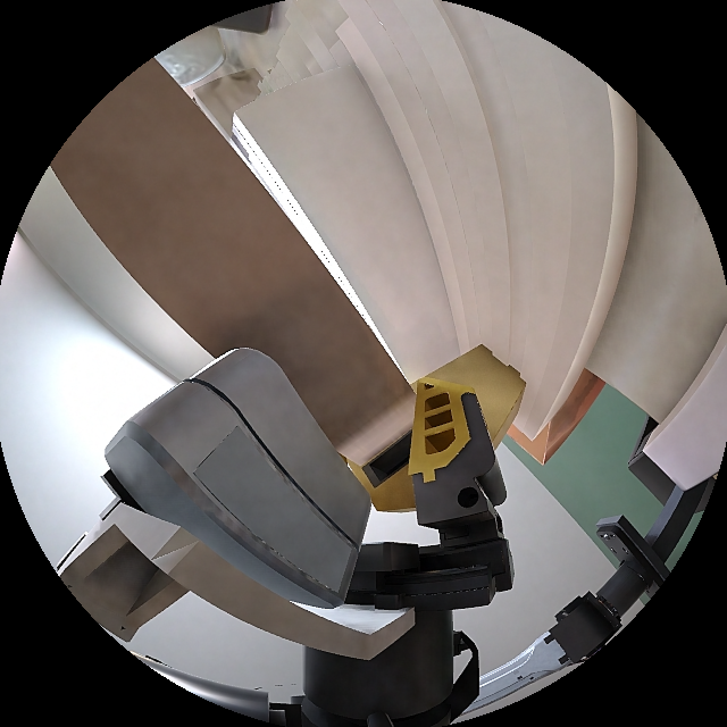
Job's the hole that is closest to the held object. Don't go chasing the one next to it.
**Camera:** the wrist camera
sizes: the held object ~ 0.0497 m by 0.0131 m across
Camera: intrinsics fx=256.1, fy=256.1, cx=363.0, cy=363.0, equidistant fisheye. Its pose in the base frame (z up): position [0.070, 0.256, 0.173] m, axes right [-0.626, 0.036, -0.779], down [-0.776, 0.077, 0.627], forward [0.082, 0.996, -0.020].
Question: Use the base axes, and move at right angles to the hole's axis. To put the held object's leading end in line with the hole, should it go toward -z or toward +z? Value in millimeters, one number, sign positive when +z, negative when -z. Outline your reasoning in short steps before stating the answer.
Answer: Move to the right ≈ 4.2 mm, along [-0.42, -0.32, -0.85]
Move toward the bottom of the picture ≈ 5.0 mm, along [-0.68, -0.52, 0.52]
z: 4.2 × -0.85 + 5.0 × 0.52 = -1.0 mm
=> -1.0

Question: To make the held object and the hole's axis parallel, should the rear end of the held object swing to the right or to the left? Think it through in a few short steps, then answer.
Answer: Leading end at (390, 433)
50 mm back along its center line: (340, 385)
If it were straight, that would be at (351, 397)
The difference has a component of 12.3 px to the left
At about 2.11 px/mm, that's 12.3 / 2.11 = 5.8 mm
Its rear end leans asin(5.8 / 50) = 7° that way, so its leading end points to the right
=> Right

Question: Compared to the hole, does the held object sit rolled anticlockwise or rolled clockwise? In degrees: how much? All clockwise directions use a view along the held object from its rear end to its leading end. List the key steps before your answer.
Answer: Across its leading end, its midline runs from (356, 458) to (424, 407)
Matched to the hole, that would run from (357, 459) to (423, 406)
So it's rolled about 2° clockwise
=> Clockwise, 2 degrees

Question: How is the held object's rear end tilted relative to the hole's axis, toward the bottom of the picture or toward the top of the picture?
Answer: Up

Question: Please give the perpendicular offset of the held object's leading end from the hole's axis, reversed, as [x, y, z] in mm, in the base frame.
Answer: [-5.2, -3.9, -1.0]

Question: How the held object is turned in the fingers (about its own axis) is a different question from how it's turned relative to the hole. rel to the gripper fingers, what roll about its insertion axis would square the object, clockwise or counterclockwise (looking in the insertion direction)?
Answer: clockwise

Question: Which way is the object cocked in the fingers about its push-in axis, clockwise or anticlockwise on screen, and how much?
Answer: anticlockwise, 26°

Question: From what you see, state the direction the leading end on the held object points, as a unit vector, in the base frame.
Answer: [-0.74, 0.67, -0.02]

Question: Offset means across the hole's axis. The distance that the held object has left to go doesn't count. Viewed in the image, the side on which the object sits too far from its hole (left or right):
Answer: Left

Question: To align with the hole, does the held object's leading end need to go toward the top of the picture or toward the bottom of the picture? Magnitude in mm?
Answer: Down, 5.0 mm

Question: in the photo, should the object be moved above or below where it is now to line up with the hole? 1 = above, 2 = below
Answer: 2

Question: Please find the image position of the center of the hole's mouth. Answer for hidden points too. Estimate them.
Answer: (406, 448)

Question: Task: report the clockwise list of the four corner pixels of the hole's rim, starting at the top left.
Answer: (369, 464), (430, 415), (444, 430), (380, 481)

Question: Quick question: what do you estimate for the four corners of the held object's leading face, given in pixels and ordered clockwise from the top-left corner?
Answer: (352, 450), (418, 400), (430, 414), (360, 466)

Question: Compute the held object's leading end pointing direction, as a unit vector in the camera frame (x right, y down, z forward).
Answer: [0.51, 0.61, 0.61]

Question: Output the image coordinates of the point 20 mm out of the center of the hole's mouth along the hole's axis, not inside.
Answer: (396, 440)

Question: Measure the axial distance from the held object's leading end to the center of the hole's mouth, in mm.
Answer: 18.4 mm

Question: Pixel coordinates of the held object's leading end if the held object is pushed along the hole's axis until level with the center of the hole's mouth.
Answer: (399, 442)

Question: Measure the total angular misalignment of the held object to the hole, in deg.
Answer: 11 degrees
